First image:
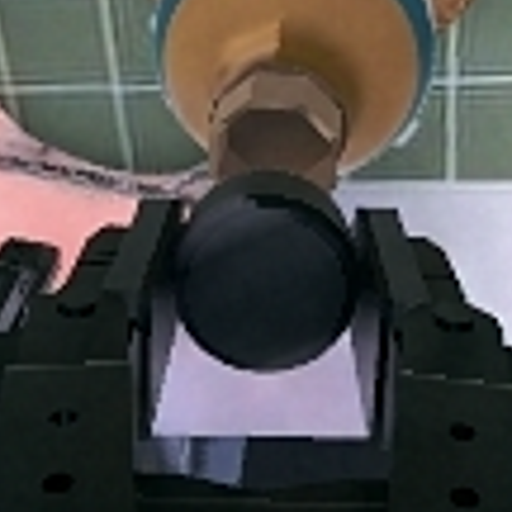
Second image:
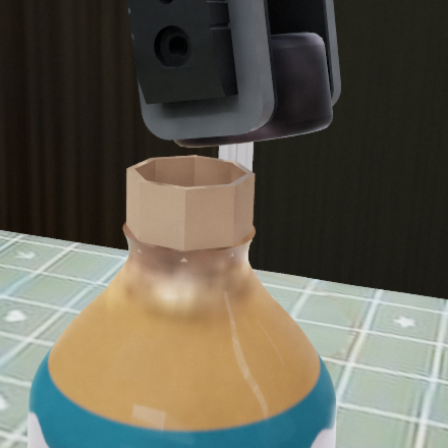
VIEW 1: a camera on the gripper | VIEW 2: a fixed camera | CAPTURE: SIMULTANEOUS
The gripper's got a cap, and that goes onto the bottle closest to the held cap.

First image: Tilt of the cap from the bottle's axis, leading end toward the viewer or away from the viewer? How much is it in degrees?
Away, 14°

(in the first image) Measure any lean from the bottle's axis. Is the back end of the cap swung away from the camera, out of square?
No

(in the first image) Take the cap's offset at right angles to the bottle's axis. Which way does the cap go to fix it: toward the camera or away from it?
Toward the camera, 12.6 mm.
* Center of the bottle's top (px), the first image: (272, 160)
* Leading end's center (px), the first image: (266, 247)
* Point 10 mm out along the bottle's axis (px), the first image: (266, 190)
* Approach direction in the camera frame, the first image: [0.08, -0.42, 0.90]
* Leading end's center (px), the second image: (253, 137)
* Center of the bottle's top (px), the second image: (190, 170)
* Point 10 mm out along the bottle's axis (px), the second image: (192, 120)
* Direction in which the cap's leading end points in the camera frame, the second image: [0.14, 0.99, 0.08]
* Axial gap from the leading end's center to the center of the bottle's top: 0.0084 m
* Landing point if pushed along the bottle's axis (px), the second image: (251, 180)
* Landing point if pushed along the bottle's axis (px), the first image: (270, 221)
